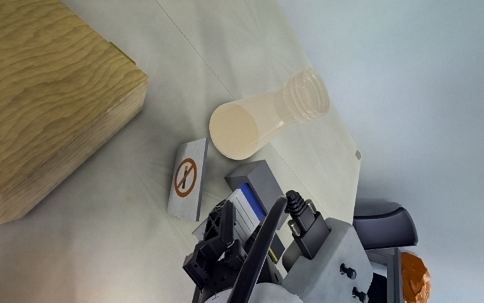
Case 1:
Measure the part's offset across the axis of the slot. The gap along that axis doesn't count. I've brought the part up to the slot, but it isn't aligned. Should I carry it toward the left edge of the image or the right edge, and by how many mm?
The right edge, 3 mm
